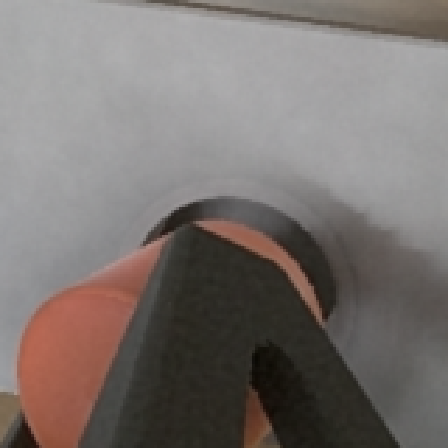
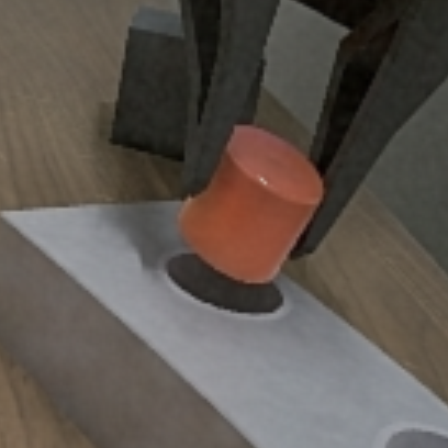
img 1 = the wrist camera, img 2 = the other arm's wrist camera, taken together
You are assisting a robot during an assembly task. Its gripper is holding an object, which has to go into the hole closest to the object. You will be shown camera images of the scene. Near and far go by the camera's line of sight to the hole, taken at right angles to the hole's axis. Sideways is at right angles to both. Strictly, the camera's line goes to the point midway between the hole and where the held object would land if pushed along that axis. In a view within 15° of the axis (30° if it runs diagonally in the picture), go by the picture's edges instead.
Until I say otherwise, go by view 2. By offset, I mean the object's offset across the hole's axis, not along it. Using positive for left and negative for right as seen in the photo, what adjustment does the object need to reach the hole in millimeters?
-2 mm
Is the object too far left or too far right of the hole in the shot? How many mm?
Left, 2 mm
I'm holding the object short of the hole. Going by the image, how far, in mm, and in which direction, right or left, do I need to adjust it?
2 mm, right
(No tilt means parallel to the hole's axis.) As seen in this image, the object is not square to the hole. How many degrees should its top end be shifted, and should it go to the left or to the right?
15 degrees, to the left
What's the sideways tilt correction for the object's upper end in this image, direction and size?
Left, 15°
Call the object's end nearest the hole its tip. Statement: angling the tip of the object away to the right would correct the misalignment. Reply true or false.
true
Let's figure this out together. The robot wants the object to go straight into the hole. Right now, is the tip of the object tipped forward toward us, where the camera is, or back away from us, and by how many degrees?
Back away from us, 9 degrees.
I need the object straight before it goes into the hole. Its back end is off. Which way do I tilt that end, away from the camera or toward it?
Away from the camera.
